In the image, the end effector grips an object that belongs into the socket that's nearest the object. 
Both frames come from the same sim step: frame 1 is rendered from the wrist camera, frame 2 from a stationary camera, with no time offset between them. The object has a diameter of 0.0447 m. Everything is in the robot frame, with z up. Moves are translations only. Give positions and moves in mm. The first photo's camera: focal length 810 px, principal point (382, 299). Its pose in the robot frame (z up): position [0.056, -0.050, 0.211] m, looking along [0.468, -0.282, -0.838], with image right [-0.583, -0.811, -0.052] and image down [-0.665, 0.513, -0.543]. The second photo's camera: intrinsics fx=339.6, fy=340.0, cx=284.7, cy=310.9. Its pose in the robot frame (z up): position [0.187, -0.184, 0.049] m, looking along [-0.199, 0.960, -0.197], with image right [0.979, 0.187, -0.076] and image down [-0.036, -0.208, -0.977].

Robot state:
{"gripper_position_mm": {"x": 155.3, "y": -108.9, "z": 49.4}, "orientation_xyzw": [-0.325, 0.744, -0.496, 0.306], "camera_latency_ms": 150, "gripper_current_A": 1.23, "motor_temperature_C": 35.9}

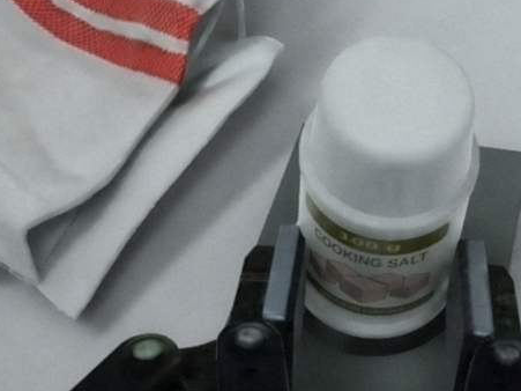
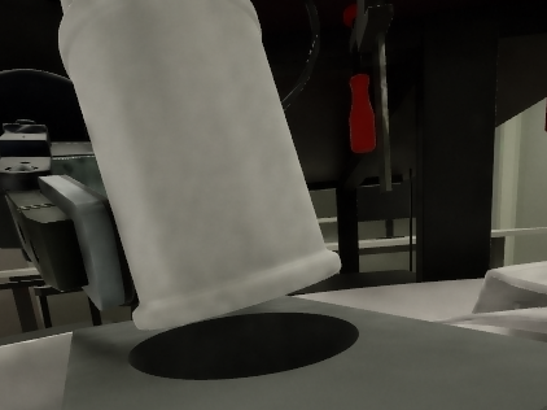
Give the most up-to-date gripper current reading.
1.23 A
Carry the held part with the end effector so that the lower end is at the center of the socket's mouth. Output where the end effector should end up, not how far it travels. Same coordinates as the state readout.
{"x": 155.5, "y": -109.4, "z": 40.8}
